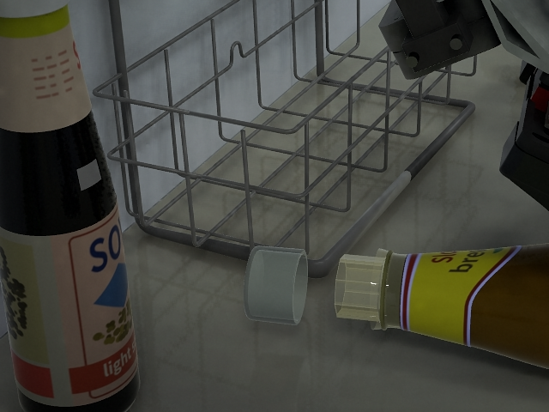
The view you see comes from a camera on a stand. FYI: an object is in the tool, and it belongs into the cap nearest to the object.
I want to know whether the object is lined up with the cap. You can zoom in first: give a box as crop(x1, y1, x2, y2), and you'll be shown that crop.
crop(209, 70, 549, 410)
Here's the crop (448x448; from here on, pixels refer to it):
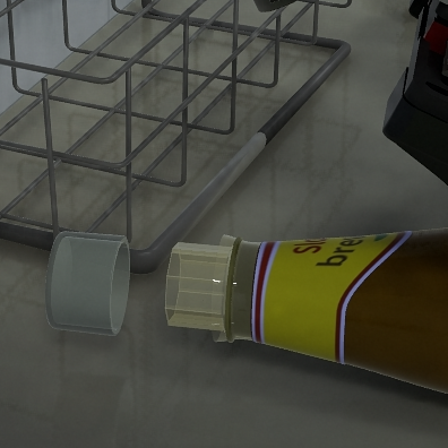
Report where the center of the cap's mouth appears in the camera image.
(120, 285)
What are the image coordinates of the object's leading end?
(173, 283)
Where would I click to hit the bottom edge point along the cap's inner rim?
(115, 330)
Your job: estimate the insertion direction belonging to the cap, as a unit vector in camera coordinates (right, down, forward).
[-0.97, -0.08, 0.21]
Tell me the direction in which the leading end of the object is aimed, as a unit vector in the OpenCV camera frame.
[-0.97, -0.08, 0.23]
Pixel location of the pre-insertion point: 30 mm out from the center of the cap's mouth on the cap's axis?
(213, 295)
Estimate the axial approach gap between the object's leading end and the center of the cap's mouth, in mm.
17 mm
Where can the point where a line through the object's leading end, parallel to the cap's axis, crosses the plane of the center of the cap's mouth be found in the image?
(119, 278)
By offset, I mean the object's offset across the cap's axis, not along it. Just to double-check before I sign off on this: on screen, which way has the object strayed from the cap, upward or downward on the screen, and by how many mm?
Upward, 2 mm
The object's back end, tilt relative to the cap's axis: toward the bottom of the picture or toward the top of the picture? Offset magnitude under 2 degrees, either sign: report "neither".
neither
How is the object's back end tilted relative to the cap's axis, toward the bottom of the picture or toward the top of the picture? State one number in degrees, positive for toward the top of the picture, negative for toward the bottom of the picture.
0
